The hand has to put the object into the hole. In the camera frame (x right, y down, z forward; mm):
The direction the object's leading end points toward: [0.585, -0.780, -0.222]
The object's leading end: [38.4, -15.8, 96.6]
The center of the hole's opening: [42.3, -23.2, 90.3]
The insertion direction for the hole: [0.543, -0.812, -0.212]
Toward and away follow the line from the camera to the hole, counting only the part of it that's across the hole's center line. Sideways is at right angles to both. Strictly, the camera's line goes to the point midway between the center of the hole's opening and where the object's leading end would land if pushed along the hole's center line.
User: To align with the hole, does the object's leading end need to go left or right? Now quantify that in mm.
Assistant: 0 mm
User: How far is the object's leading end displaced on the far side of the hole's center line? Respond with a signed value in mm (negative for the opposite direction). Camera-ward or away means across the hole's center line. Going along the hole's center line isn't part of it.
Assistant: 4
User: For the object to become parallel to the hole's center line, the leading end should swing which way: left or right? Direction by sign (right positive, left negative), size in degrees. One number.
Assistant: -3
